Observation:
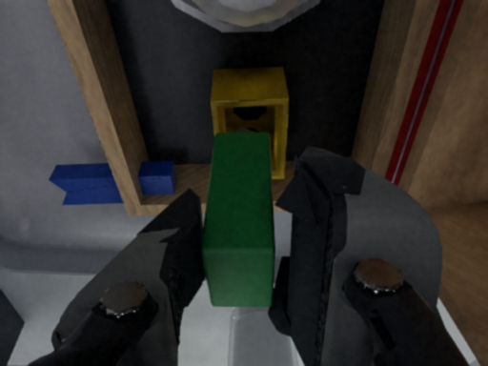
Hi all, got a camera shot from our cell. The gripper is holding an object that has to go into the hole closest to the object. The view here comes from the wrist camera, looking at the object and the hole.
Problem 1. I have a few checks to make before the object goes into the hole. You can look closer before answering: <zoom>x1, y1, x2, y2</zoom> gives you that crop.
<zoom>90, 90, 360, 360</zoom>
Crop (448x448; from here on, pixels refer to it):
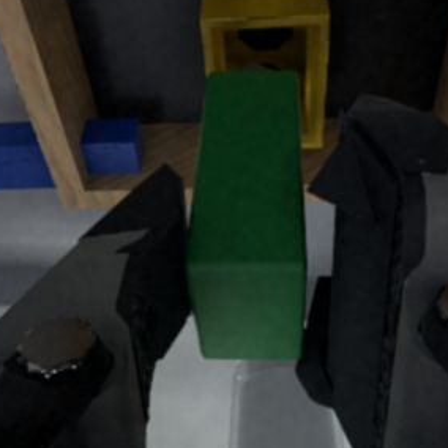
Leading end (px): [255, 99]
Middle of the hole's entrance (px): [267, 90]
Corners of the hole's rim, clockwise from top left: [212, 29], [318, 25], [313, 141], [223, 144]
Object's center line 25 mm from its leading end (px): [252, 178]
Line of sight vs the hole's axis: 38.3°
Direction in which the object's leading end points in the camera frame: [0.02, -0.70, 0.71]
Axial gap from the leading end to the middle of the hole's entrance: 0.9 mm
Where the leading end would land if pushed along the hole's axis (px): [255, 97]
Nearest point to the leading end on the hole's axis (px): [267, 92]
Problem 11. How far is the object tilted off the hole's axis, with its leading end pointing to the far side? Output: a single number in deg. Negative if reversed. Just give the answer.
-0.2
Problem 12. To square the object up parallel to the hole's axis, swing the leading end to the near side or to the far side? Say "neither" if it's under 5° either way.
neither
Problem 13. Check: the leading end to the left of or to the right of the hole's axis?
Left
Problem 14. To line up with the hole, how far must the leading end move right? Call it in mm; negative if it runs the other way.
+2.8
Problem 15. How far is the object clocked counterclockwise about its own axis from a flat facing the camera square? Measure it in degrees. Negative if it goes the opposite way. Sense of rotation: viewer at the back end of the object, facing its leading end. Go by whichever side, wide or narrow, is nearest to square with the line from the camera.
+3.2
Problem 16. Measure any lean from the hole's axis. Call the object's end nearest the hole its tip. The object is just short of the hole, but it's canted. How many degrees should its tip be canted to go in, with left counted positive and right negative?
+1.6°
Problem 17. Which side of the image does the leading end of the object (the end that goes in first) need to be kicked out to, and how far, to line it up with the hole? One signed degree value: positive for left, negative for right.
1.6°
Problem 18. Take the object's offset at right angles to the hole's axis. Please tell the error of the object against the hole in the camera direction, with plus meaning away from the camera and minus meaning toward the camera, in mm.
+2.1 mm
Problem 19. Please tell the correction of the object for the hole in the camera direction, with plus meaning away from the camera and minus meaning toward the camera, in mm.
-2.1 mm
